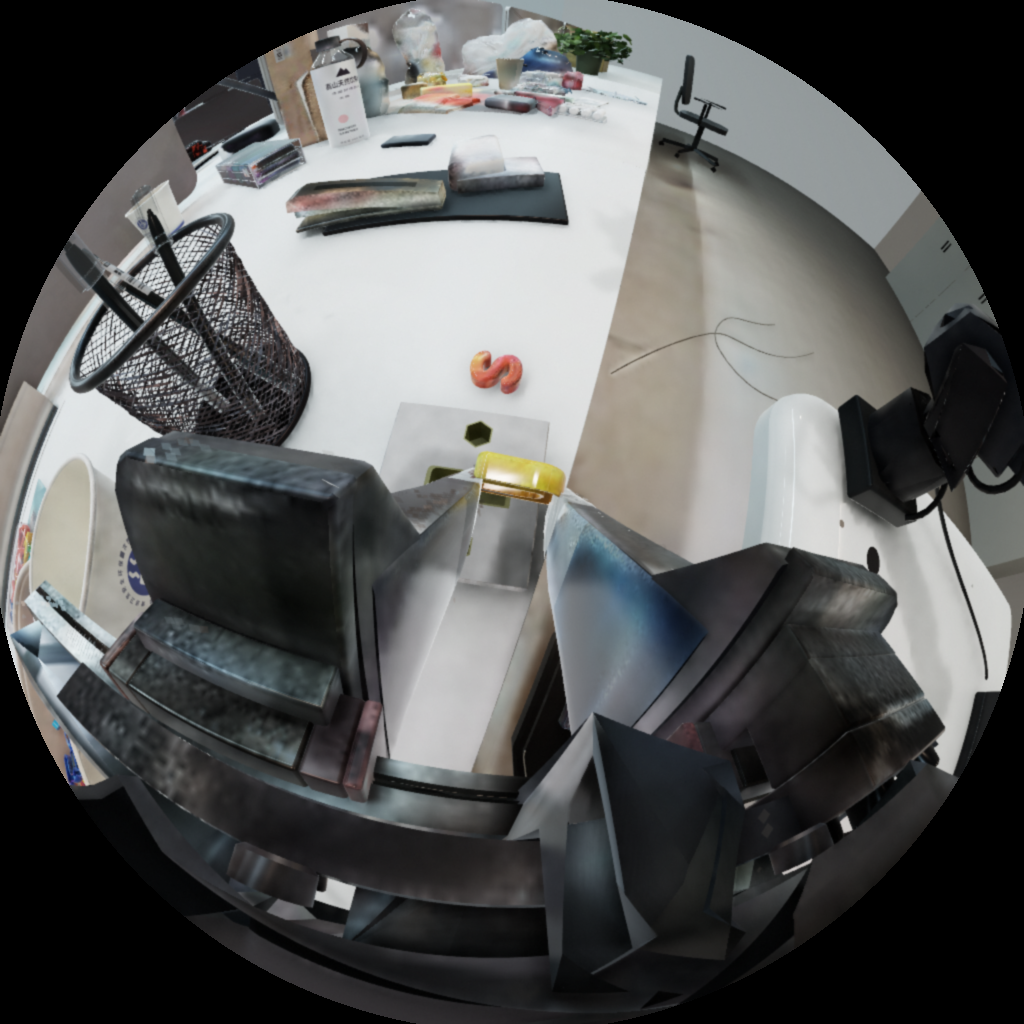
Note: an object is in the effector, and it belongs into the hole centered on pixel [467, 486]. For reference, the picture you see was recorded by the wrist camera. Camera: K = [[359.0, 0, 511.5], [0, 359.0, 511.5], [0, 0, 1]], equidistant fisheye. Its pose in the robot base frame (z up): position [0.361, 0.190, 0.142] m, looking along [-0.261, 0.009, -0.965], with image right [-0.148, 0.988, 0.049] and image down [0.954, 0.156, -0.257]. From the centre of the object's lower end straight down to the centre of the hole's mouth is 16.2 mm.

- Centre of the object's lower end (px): [514, 486]
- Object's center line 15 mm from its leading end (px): [521, 475]
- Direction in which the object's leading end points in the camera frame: [-0.11, 0.11, 0.99]
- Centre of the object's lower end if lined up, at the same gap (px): [463, 468]

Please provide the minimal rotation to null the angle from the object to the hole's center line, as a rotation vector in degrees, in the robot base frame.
[5, -8, 0]

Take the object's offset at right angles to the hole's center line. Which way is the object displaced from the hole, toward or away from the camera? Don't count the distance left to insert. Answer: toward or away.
toward

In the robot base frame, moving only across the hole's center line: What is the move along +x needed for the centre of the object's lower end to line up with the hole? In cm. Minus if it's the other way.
-0.31

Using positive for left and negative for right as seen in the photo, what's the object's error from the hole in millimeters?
-15.0 mm

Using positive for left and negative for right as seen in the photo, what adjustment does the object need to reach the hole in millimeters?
+15.0 mm

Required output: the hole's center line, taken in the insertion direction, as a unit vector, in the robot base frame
[0.00, 0.00, -1.00]

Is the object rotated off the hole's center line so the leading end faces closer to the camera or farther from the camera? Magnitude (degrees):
8.8° farther

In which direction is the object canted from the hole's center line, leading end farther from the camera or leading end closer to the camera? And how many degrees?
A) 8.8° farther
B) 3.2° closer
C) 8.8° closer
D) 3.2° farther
A

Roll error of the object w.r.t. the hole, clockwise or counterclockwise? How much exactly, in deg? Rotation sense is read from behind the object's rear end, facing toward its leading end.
1.1° clockwise
